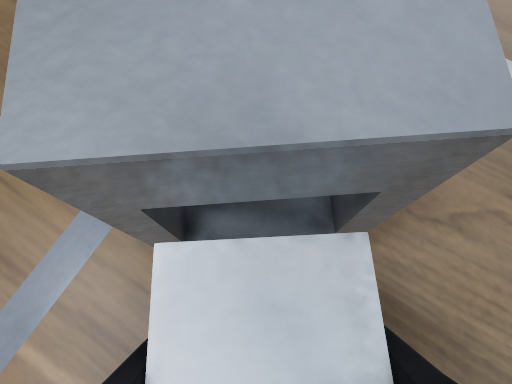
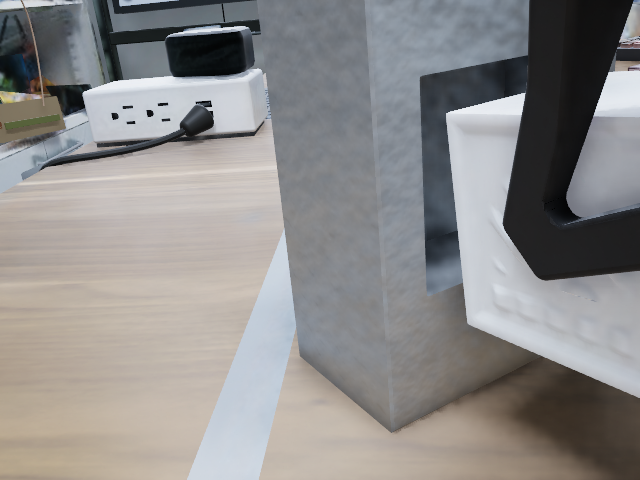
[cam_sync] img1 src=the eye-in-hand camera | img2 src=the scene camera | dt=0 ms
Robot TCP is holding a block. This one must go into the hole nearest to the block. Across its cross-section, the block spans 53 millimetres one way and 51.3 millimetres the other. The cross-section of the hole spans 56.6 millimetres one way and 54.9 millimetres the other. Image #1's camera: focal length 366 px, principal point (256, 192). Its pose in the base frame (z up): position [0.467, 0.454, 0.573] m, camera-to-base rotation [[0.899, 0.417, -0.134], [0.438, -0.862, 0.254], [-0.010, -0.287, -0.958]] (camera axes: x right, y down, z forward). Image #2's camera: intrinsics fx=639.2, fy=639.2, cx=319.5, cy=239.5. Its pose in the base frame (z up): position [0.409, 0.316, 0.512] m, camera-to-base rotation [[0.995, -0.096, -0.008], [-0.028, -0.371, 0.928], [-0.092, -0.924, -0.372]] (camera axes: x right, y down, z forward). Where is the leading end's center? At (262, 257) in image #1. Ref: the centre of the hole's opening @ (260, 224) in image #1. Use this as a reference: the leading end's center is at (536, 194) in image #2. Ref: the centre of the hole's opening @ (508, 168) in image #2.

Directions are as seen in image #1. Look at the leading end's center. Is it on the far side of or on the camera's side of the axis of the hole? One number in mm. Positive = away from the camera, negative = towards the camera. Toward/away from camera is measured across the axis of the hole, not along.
5.0
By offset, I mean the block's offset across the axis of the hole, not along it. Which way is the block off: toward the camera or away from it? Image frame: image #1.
Away from the camera, 5.0 mm.
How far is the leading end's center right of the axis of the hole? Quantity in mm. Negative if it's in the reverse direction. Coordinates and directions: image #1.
-0.3
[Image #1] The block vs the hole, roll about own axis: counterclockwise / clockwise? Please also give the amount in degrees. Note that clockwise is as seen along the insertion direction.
counterclockwise, 1.2 deg
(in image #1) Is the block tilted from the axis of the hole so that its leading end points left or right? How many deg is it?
right, 1.4 deg
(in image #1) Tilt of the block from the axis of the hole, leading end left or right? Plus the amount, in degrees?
right, 1.4 deg
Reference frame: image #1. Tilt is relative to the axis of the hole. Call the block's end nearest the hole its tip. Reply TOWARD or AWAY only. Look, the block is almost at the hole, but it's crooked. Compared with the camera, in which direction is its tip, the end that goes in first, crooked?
AWAY
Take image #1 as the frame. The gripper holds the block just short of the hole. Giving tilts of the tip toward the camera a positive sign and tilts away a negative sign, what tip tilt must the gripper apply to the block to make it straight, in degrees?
+6.0°
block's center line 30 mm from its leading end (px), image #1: (267, 364)
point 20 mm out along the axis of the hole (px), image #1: (265, 292)
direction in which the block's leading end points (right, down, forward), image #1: [-0.05, -0.92, 0.38]
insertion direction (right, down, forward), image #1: [-0.07, -0.96, 0.29]
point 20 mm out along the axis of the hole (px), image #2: (573, 183)
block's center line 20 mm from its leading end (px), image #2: (606, 206)
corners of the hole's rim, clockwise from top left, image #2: (419, 76), (587, 43), (575, 237), (426, 297)
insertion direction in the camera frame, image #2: [-0.52, -0.27, 0.81]
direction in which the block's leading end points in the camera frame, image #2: [-0.49, -0.18, 0.85]
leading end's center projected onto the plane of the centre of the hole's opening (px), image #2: (507, 187)
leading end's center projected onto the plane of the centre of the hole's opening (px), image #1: (260, 227)
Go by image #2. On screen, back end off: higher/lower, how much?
Higher, 4.9°
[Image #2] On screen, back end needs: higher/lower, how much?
Lower, 4.9°
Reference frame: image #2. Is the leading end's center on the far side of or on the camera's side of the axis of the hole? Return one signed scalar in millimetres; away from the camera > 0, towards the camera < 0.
1.8
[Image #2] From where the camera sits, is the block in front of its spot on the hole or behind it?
behind
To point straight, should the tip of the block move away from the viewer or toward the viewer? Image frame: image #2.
toward
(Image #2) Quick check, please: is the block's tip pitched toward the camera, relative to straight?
No
